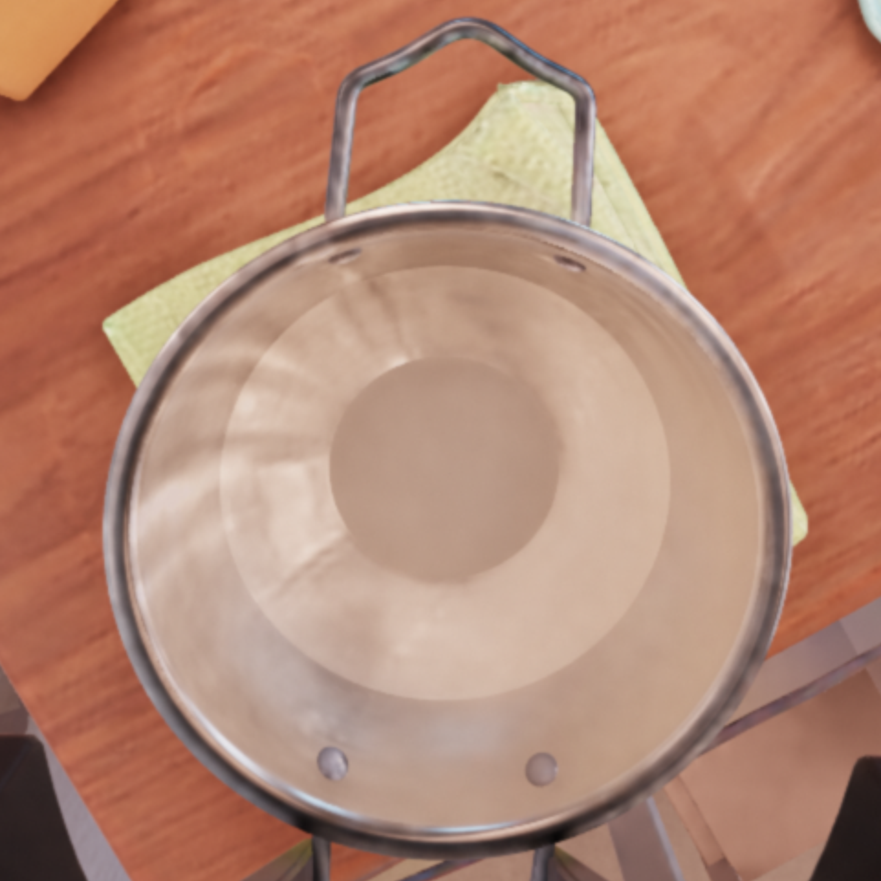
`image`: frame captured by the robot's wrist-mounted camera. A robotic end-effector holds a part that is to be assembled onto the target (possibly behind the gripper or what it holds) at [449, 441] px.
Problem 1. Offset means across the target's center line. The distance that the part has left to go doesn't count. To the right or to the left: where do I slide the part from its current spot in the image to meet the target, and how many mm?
To the right, 1.1 mm

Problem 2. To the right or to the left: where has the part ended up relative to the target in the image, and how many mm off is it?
To the left, 1.1 mm

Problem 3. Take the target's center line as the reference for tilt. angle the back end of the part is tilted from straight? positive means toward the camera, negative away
-3°

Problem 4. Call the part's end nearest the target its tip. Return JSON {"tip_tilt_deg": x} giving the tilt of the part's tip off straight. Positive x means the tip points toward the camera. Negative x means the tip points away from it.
{"tip_tilt_deg": 3}
